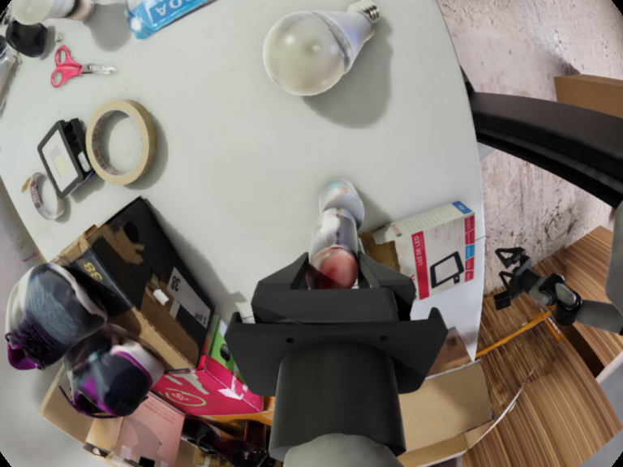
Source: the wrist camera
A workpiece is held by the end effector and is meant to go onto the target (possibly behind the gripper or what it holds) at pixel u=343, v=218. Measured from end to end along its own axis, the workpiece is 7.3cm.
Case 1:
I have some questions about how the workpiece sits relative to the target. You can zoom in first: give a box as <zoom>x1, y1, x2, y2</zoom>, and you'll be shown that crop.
<zoom>250, 180, 400, 330</zoom>
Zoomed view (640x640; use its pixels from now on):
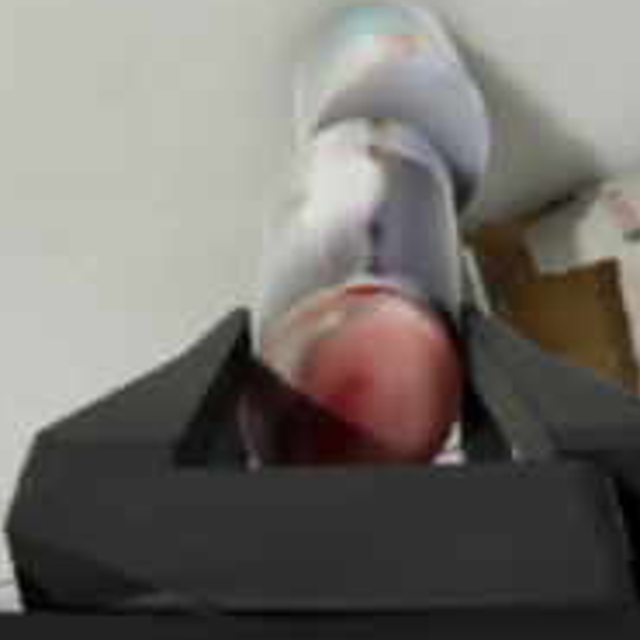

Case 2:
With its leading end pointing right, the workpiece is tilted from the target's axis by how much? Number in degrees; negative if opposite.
5

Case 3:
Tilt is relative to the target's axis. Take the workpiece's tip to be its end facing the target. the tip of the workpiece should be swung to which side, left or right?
left

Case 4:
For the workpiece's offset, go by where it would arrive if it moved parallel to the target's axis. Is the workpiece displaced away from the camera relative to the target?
Yes

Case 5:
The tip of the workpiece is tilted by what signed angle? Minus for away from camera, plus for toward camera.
-3°
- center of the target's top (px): (397, 162)
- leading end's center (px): (357, 222)
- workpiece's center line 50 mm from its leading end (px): (358, 351)
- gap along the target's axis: 3.0 mm
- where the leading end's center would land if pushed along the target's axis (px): (356, 215)
